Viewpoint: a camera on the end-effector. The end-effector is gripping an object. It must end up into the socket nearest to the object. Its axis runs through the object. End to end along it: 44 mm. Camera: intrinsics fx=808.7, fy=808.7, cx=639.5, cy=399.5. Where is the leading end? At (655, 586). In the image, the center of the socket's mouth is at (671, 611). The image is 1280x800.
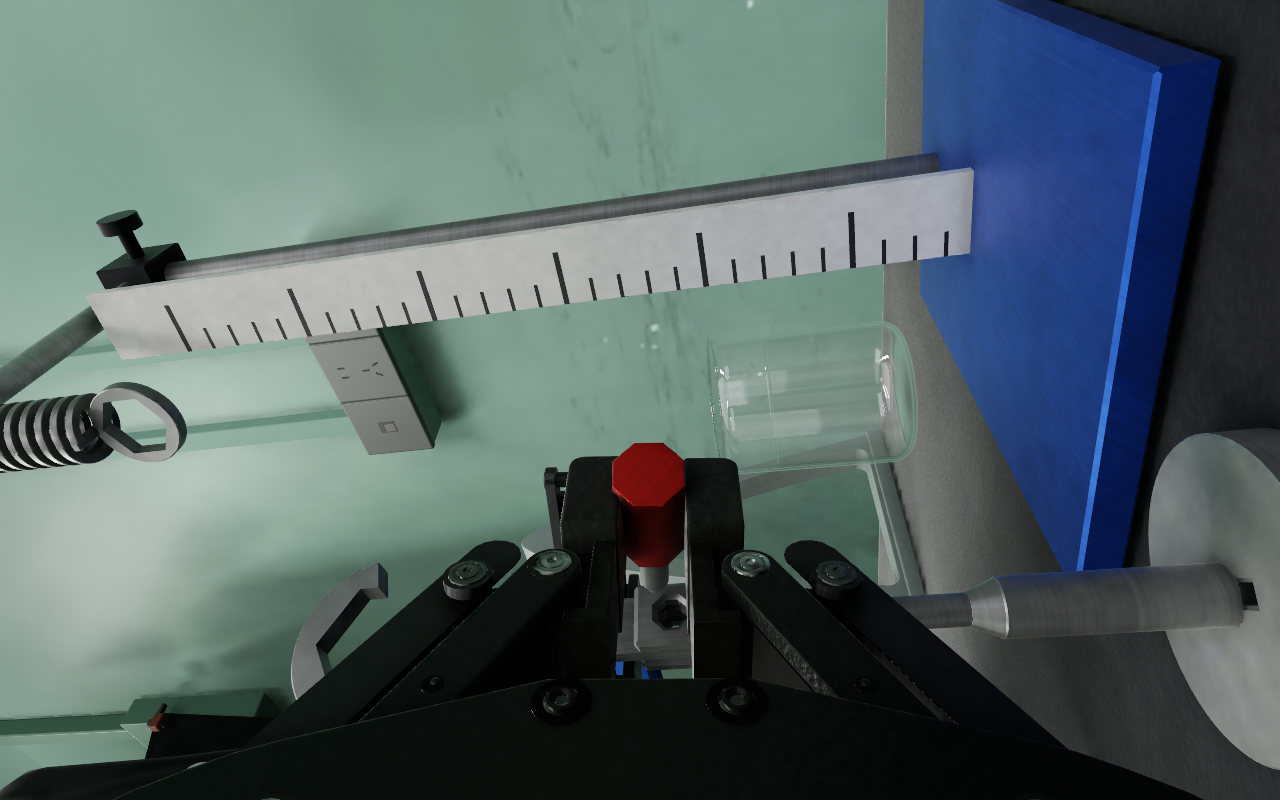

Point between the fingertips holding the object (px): (654, 503)
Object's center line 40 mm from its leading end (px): (649, 485)
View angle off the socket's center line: 25.2°
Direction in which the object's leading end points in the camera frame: [0.04, 0.55, 0.84]
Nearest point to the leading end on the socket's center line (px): (668, 603)
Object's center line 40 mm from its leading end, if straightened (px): (616, 462)
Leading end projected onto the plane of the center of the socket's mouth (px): (657, 594)
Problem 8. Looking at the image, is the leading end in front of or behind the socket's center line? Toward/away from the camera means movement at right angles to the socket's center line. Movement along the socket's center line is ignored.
Behind
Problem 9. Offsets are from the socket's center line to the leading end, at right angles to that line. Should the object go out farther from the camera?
No
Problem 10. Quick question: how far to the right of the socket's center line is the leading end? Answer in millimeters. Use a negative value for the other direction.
-1.4
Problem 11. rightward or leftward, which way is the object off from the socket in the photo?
leftward
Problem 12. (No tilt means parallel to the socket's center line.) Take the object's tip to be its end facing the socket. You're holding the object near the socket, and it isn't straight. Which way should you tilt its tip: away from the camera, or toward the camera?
toward
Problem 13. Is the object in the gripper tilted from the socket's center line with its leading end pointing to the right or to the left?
Left
